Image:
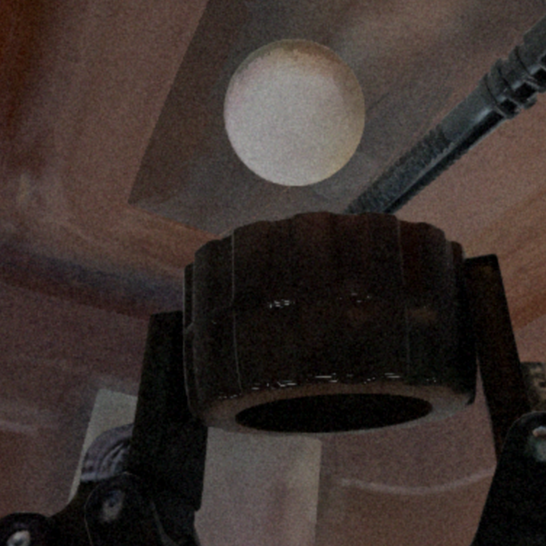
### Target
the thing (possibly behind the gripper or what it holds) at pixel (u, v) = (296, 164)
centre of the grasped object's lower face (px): (325, 273)
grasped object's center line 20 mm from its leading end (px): (330, 360)
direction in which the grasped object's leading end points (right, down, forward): [-0.05, -0.94, 0.33]
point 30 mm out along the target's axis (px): (299, 260)
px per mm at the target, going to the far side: 3.0
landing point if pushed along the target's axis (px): (319, 163)

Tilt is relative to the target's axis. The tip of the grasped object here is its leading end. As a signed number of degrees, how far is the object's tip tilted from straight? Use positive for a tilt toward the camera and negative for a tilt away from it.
+14°

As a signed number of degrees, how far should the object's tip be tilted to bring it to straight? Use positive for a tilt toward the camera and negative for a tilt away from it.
-14°
